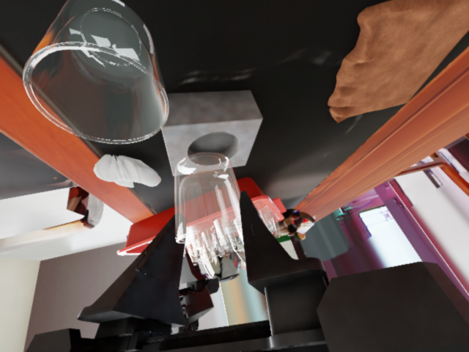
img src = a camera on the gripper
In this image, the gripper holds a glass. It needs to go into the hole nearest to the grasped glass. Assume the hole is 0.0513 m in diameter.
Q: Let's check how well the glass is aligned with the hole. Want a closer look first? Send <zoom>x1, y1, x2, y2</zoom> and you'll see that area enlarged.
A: <zoom>60, 80, 270, 290</zoom>
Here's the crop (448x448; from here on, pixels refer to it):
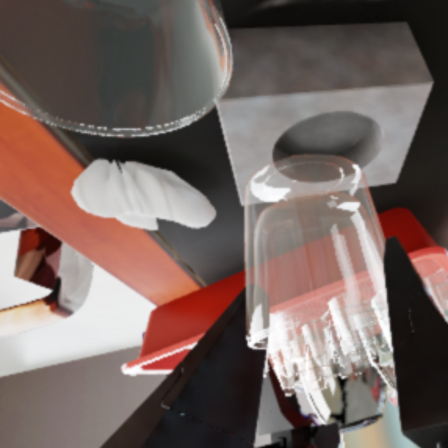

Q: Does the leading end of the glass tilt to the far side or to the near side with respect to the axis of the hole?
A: near side

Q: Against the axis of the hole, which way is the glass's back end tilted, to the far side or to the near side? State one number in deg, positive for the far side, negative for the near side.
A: 5

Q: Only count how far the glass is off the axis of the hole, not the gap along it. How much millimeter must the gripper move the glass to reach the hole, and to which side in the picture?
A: 13.4 mm to the right

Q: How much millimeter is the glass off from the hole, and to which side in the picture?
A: 13.4 mm to the left

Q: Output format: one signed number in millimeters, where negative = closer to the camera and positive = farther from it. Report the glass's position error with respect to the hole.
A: -12.8

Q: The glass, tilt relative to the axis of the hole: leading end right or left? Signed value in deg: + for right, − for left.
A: 2

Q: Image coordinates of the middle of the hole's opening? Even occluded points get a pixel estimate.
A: (329, 150)

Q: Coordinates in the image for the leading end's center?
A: (303, 180)

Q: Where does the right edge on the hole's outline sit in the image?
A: (384, 138)

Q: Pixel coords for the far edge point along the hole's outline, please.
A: (334, 180)

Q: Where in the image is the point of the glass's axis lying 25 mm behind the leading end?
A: (314, 239)

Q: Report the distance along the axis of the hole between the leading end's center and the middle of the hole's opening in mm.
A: 20.6 mm

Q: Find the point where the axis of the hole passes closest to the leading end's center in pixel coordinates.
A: (339, 189)

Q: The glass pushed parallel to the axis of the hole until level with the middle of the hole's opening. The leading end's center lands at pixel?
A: (294, 140)

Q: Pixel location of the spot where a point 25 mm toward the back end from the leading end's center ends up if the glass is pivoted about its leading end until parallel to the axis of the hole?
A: (316, 236)

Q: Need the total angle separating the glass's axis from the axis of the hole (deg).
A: 5
